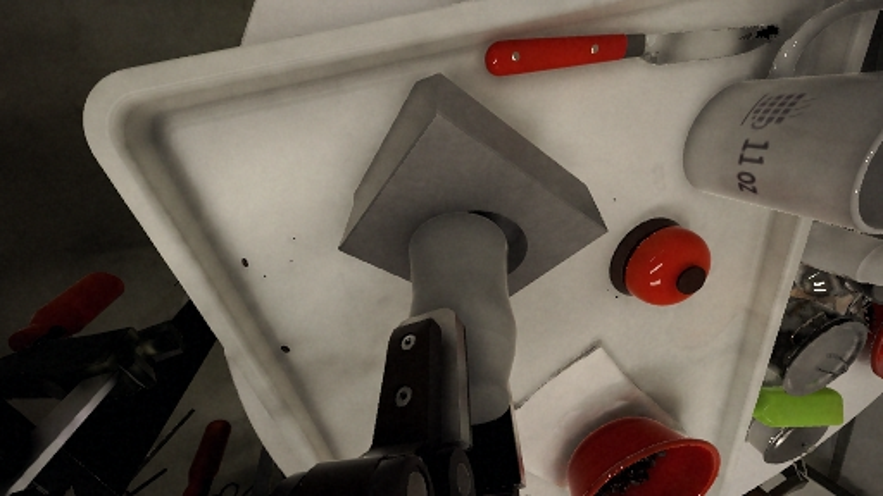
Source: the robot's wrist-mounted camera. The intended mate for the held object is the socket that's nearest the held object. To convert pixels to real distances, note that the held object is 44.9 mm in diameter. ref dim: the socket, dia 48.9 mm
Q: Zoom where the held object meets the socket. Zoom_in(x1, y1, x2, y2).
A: zoom_in(360, 140, 640, 420)
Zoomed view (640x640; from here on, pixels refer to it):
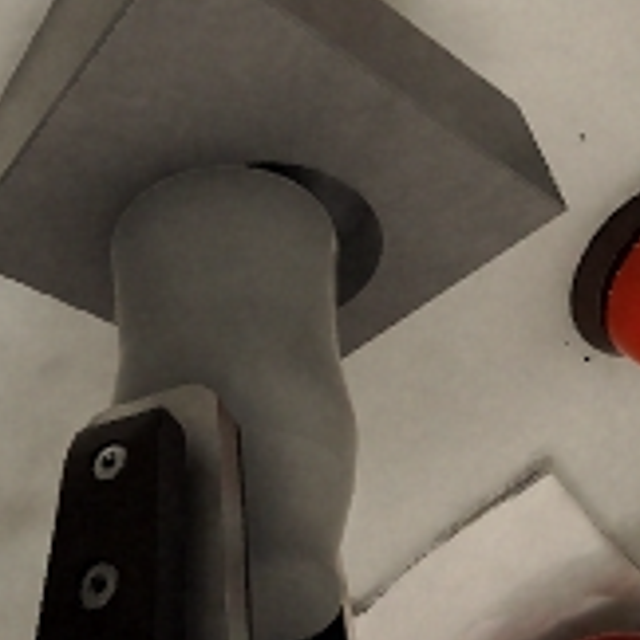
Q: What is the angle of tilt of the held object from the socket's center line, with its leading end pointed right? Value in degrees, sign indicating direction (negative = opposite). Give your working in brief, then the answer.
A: Leading end at (223, 256)
30 mm back along its center line: (228, 375)
If it were straight, that would be at (224, 382)
The difference has a component of 3.8 px right
At about 5.85 px/mm, that's 3.8 / 5.85 = 0.6 mm
Its tail end leans asin(0.6 / 30) = 1° that way, so its leading end points left
Answer: -1
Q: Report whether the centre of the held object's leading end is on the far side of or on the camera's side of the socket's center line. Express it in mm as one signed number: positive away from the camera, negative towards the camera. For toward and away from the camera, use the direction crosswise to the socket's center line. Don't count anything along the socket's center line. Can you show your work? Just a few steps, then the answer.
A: Leading end at (223, 256), socket at (259, 255)
Gap along the axis ≈ 2.3 mm
Pushed straight in, it lands at (223, 248)
Its miss has a component of 7.7 px towards the camera
Scale that way ≈ 3.4 px/mm
Offset = 7.7 / 3.4 = 2.3 mm
Answer: -2.3
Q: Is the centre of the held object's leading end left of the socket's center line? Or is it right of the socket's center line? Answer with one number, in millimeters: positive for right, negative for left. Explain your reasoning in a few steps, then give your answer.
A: Leading end at (223, 256), socket at (259, 255)
Gap along the axis ≈ 2.3 mm
Pushed straight in, it lands at (223, 248)
Its miss has a component of 36.0 px left
Scale that way ≈ 4.95 px/mm
Offset = 36.0 / 4.95 = 7.3 mm
Answer: -7.3
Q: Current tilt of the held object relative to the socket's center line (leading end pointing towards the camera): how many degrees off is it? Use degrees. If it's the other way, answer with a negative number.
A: -4
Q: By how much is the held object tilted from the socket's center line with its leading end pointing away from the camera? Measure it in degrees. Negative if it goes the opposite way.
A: 4
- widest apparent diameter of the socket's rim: 243 px
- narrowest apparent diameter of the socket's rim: 166 px
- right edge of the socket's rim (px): (382, 251)
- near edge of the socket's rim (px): (259, 162)
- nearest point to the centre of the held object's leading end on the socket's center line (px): (260, 263)
